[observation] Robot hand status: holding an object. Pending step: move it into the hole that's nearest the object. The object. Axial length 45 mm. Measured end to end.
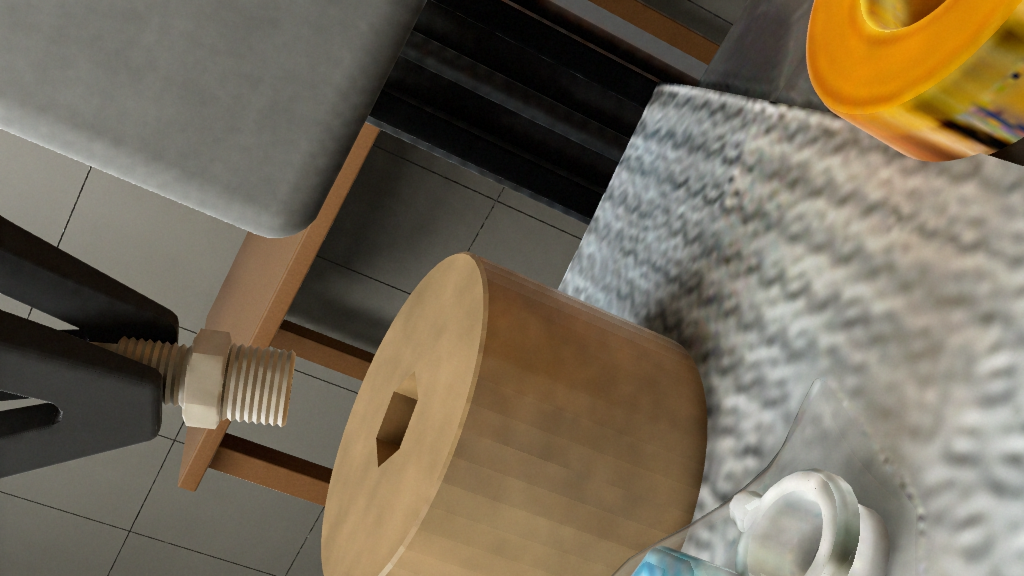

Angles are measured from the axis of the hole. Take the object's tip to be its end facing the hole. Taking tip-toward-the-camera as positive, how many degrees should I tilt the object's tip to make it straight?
-12 degrees

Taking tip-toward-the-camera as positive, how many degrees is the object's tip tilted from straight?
12 degrees

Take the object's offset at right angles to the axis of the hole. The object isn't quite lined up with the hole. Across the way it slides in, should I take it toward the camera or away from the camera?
toward

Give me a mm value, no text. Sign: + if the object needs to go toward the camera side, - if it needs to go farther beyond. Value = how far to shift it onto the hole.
6.1

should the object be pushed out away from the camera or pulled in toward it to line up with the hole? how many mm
pulled in toward the camera, 6.1 mm

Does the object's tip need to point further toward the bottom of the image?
Yes

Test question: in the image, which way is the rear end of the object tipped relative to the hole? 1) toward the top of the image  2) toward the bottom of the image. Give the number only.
2

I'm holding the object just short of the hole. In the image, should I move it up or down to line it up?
up

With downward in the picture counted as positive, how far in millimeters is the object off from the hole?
+1.4 mm

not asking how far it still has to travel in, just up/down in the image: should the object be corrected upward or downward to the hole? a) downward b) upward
b
